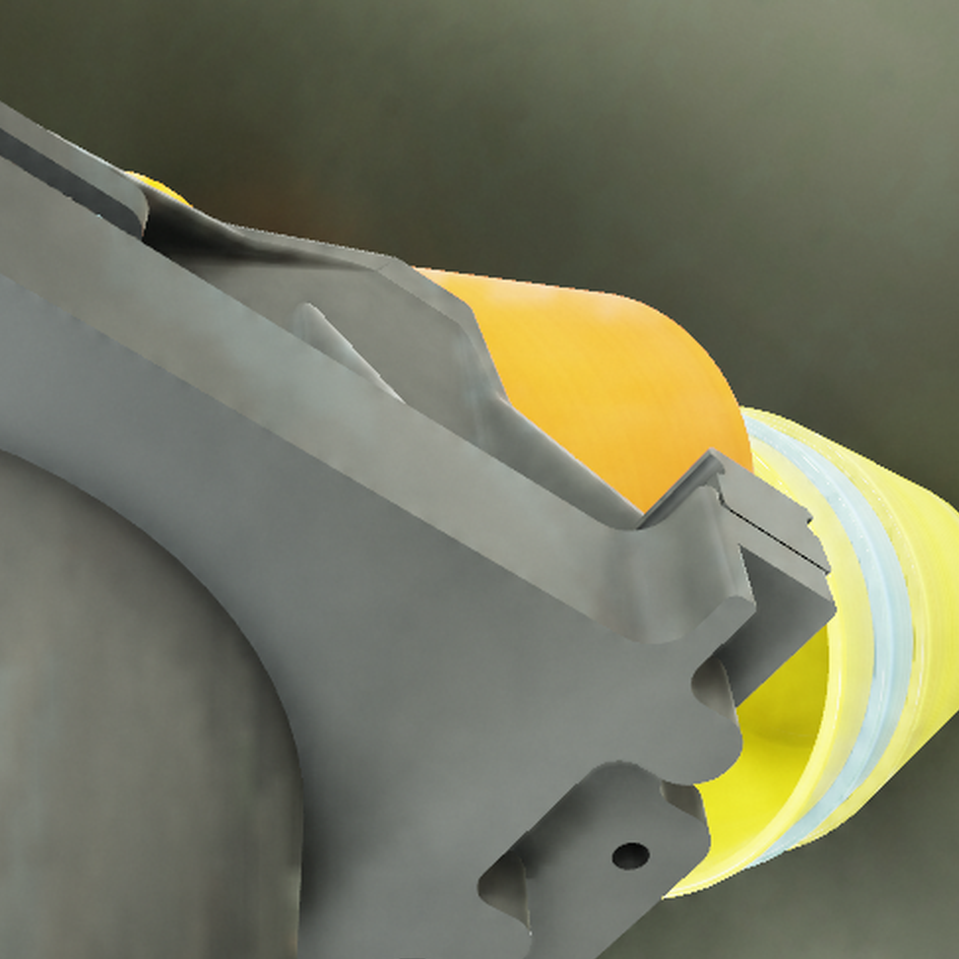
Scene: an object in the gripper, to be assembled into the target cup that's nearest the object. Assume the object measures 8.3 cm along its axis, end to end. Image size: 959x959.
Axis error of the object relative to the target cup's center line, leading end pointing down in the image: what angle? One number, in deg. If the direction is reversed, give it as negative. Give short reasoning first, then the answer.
Leading end at (603, 467)
10 mm back along its center line: (567, 477)
If it were straight, that would be at (571, 466)
The difference has a component of 10.8 px down in the image
At about 6.65 px/mm, that's 10.8 / 6.65 = 1.6 mm
Its rear end leans asin(1.6 / 10) = 9° that way, so its leading end points up in the image
Final answer: -9
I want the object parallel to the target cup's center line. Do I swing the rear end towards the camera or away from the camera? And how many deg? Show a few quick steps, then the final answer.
Leading end at (603, 467)
10 mm back along its center line: (567, 477)
If it were straight, that would be at (571, 466)
The difference has a component of 5.4 px away from the camera
At about 5.75 px/mm, that's 5.4 / 5.75 = 0.9 mm
Its rear end leans asin(0.9 / 10) = 5° that way, so its leading end points towards the camera
Final answer: Towards, 5 deg
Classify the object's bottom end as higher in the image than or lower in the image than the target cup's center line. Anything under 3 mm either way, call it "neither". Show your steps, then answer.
Leading end at (603, 467), target cup at (609, 644)
Gap along the axis ≈ 5.9 mm
Pushed straight in, it lands at (621, 468)
Its miss has a component of 175.1 px up in the image
Scale that way ≈ 6.4 px/mm
Offset = 175.1 / 6.4 = 27.4 mm
Final answer: Higher
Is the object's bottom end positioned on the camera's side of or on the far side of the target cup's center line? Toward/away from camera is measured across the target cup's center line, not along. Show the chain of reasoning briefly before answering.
Leading end at (603, 467), target cup at (609, 644)
Gap along the axis ≈ 5.9 mm
Pushed straight in, it lands at (621, 468)
Its miss has a component of 22.3 px towards the camera
Scale that way ≈ 5.57 px/mm
Offset = 22.3 / 5.57 = 4.0 mm
Final answer: Camera's side
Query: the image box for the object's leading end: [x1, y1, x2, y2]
[464, 292, 759, 641]
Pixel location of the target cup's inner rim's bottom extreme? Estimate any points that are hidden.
(623, 887)
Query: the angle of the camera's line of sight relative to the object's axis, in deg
35 deg
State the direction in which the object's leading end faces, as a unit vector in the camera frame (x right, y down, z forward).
[0.58, -0.07, 0.81]
